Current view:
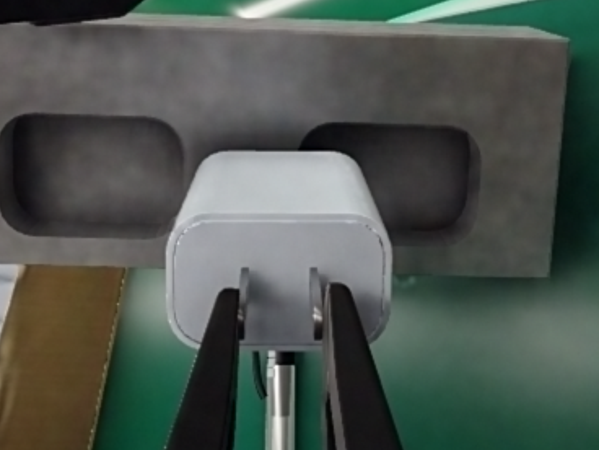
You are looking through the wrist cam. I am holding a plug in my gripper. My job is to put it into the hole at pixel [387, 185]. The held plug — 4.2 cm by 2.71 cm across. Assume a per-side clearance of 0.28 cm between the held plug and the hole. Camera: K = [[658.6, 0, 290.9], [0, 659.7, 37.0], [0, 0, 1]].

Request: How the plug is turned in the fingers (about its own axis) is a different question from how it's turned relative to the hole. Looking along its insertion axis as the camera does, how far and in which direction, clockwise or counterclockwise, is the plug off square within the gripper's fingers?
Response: It's 1.6° counterclockwise off square in the fingers.

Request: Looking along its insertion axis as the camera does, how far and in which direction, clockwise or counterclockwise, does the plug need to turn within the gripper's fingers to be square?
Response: It needs to turn 1.6° clockwise in the fingers.

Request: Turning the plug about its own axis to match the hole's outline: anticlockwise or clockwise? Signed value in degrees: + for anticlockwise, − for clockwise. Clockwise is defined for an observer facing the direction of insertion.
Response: -1.4

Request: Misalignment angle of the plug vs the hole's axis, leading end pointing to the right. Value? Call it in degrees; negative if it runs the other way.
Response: -0.6

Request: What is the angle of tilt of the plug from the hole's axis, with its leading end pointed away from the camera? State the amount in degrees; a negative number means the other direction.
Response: 1.6

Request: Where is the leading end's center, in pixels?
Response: (279, 203)

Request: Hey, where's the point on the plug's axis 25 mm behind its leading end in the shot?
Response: (279, 244)

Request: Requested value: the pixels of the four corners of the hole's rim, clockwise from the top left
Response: (298, 120), (484, 126), (475, 248), (293, 243)

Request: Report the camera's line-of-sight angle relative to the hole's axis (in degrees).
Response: 21.7

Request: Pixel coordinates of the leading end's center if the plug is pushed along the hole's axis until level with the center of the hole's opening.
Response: (279, 195)

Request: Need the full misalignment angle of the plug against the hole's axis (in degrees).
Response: 1.7
